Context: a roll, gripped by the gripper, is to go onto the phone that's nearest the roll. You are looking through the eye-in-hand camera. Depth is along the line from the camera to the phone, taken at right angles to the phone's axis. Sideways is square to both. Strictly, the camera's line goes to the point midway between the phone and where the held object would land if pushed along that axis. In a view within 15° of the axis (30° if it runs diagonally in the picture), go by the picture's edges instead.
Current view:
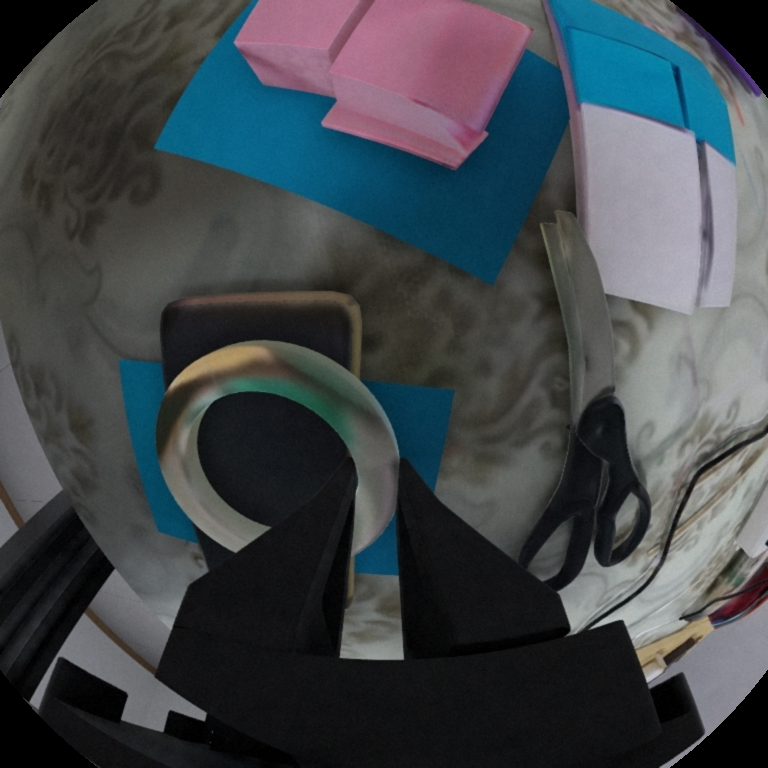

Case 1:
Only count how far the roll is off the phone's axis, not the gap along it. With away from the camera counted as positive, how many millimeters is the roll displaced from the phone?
-24.6 mm
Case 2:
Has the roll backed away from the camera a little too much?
No
